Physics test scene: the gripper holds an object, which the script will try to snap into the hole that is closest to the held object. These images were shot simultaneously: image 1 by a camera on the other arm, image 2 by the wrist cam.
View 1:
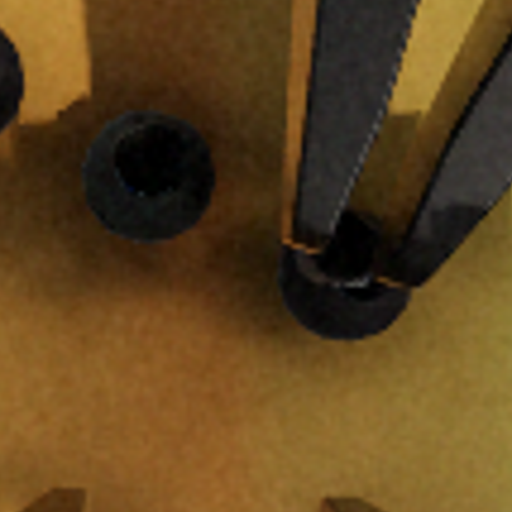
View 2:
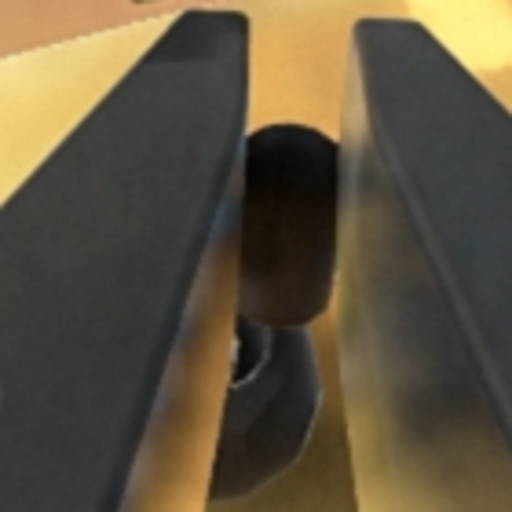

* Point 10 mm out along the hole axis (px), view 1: (383, 246)

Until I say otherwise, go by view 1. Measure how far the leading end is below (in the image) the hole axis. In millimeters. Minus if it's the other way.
-0.5
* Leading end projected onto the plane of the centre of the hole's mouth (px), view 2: (275, 320)
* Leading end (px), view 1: (325, 252)
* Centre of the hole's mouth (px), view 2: (205, 333)
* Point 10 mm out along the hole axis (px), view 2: (206, 254)
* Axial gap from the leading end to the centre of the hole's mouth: 3.7 mm
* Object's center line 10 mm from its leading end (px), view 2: (287, 186)
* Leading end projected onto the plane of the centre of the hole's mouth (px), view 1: (318, 259)

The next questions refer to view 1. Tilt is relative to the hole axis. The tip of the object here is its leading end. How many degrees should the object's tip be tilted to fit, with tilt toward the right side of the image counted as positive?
-4°

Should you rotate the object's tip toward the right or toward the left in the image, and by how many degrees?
Toward the left, 4°
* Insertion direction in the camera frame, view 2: [0.01, 0.63, 0.78]
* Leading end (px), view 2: (278, 291)
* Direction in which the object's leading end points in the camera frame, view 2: [-0.01, 0.76, 0.65]
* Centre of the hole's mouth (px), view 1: (359, 263)
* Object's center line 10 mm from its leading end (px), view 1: (340, 248)

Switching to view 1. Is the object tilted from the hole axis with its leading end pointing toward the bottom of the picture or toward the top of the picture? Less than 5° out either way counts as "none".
Up

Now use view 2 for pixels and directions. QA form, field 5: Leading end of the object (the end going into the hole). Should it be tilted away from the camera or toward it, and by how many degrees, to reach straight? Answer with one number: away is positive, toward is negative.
11°

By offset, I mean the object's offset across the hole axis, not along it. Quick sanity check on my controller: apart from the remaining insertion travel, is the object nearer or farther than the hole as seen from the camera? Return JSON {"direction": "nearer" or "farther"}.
{"direction": "farther"}

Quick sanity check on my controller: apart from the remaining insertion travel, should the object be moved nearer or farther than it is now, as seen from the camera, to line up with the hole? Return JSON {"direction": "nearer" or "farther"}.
{"direction": "nearer"}
